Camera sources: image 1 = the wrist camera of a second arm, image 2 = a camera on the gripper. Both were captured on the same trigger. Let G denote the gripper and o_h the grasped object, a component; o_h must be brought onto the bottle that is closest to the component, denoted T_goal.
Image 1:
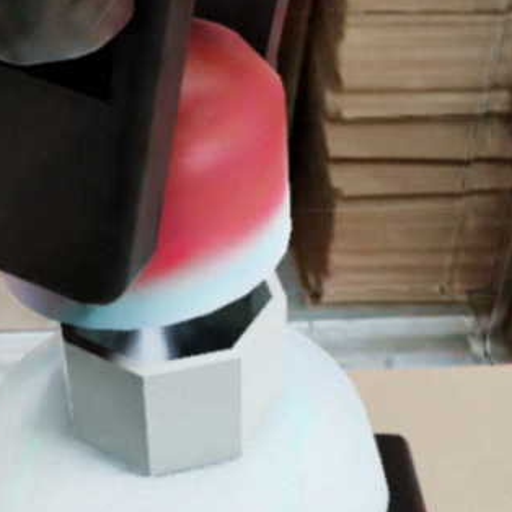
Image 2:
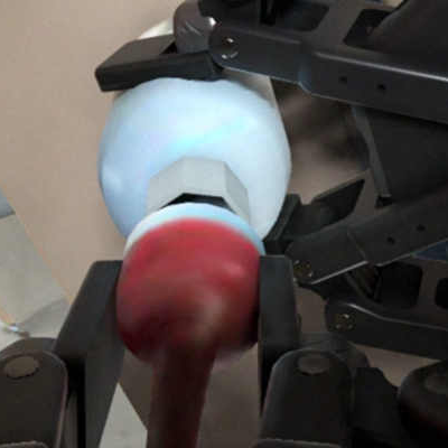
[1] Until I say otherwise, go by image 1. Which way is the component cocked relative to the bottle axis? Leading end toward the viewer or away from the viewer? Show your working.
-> If it were straight, the component would be seen about 50° from end-on
It's seen about 56° from end-on
Its tail end leans 56 - 50 = 6° away from the viewer, so its leading end points toward the viewer
So: Toward
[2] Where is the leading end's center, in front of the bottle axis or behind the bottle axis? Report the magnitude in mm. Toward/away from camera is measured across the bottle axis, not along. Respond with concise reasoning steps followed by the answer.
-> Image 1: leading end at [146, 236], bottle at [167, 286]
Image 2: leading end at [195, 261], bottle at [195, 236]
Let g be the gap along the axis, d the offset away from image 1's camera, and s the offset to the right in image 1
s ≈ -1.8 mm
In image 1 it looks 5.4 mm out along the axis: 0.74 g + 0.68 d + 0.01 s = 5.4
In image 2 it looks 0.0 mm across the axis (right is positive): -0.89 d - 0.46 s = 0.0
Solving: g = 6.5 mm, d = 0.9 mm
So: 0.9 mm behind
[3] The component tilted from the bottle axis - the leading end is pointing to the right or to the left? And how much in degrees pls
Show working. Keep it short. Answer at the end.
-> Leading end at [146, 236]
10 mm back along its center line: [137, 153]
If it were straight, that would be at [141, 159]
The difference has a component of 3.7 px to the left
At about 10.02 px/mm, that's 3.7 / 10.02 = 0.4 mm
Its tail end leans asin(0.4 / 10) = 2° that way, so its leading end points to the right
So: 2 deg right
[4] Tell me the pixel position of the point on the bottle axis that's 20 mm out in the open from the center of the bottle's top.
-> [158, 133]
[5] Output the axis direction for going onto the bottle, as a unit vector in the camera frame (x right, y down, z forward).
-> [-0.01, 0.83, 0.56]
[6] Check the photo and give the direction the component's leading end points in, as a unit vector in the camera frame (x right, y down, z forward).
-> [0.04, 0.88, 0.47]
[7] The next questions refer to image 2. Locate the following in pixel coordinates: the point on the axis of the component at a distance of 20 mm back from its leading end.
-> [187, 328]
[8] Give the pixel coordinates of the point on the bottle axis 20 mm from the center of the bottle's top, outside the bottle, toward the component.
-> [195, 291]
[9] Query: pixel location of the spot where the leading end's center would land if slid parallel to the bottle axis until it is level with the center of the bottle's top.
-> [195, 244]
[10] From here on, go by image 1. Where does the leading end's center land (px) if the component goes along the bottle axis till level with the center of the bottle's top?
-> [150, 281]
